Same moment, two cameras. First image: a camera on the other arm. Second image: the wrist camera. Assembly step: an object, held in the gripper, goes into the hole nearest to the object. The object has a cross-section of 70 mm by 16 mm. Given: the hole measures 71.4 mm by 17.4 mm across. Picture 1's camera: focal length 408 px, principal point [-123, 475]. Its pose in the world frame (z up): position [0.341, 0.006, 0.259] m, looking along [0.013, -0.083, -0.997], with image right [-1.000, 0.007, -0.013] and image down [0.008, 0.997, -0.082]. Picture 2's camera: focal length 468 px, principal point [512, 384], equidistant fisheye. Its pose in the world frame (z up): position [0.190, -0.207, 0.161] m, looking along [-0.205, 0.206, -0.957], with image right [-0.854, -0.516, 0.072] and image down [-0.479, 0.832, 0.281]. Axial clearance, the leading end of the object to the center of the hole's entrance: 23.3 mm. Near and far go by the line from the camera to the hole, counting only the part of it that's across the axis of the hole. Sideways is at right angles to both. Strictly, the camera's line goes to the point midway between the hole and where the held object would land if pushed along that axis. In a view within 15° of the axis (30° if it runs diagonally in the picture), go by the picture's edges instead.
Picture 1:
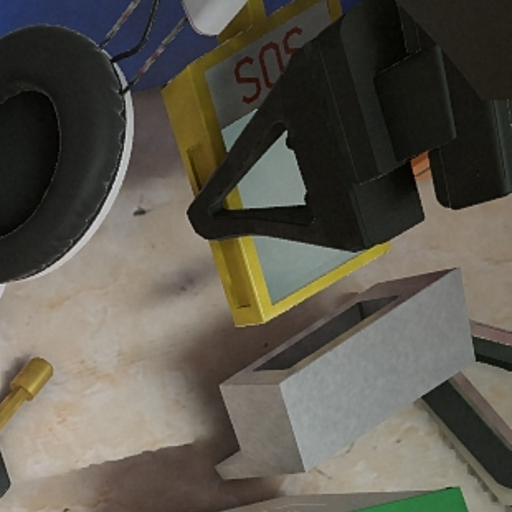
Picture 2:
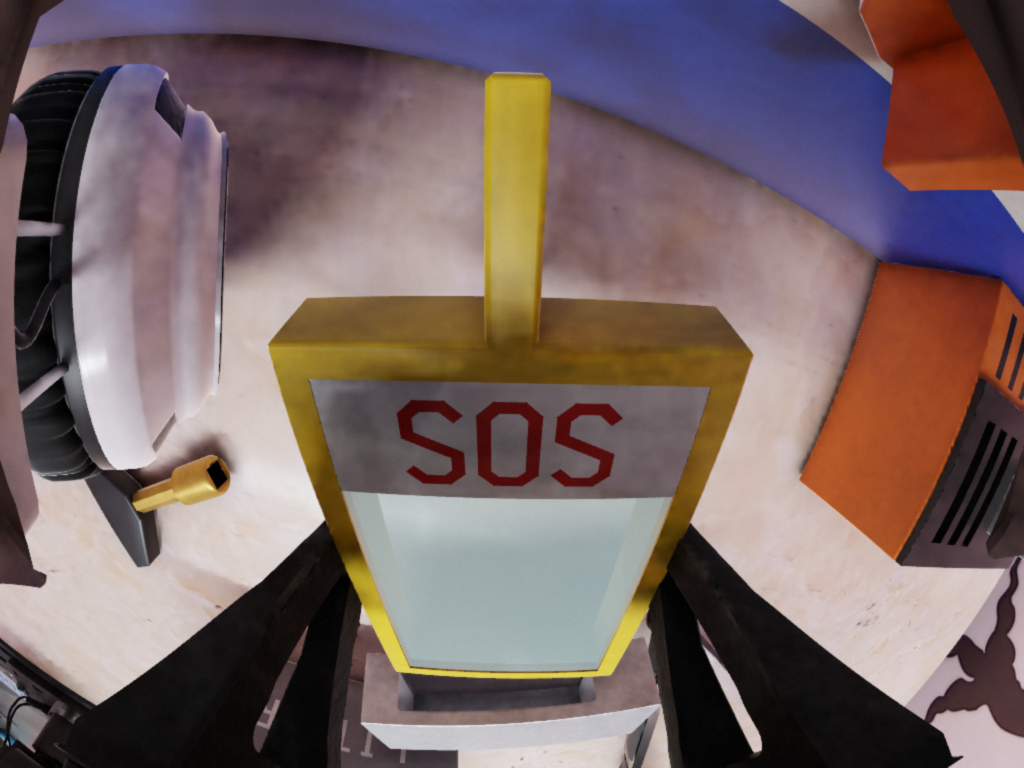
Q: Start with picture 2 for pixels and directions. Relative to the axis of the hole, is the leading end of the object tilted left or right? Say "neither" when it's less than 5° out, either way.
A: neither

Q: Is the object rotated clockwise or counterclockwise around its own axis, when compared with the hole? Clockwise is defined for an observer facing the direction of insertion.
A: clockwise

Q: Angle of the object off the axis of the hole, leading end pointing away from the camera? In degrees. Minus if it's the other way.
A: -1

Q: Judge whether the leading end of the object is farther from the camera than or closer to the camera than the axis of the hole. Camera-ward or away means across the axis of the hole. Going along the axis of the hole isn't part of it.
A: farther
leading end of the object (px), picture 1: [310, 290]
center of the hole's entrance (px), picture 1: [324, 334]
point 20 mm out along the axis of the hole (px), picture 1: [315, 297]
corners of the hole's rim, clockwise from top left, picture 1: [250, 371], [358, 301], [404, 293], [287, 369]
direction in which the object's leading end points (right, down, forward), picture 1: [0.50, 0.83, 0.24]
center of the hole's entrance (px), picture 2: [495, 688]
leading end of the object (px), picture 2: [503, 657]
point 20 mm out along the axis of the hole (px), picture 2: [494, 671]
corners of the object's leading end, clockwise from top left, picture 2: [400, 630], [607, 633], [612, 676], [394, 672]
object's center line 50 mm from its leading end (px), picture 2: [505, 581]
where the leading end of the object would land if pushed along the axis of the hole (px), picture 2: [504, 678]
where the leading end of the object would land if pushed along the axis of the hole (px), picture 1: [321, 331]
